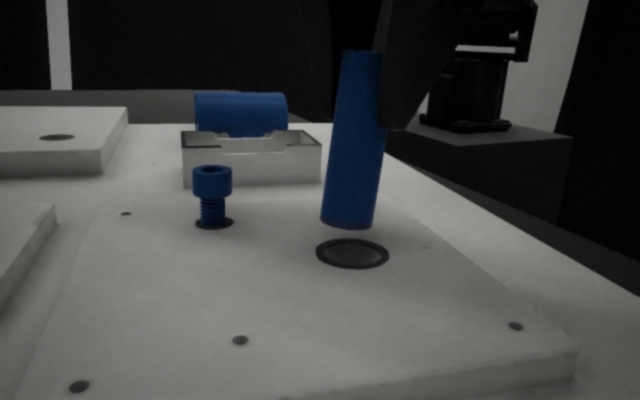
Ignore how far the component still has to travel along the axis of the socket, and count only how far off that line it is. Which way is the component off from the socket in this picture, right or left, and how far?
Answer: Left, 2.5 mm
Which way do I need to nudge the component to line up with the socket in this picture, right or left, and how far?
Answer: Right, 2.5 mm
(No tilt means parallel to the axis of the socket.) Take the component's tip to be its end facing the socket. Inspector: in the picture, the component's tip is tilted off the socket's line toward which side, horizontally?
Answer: Left
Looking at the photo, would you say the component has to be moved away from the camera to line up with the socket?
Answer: No
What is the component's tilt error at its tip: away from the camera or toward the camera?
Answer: The tip is off by 8° toward the camera.
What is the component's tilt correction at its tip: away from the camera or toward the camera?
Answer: The tip needs 8° away from the camera.
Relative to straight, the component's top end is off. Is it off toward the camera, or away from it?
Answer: away
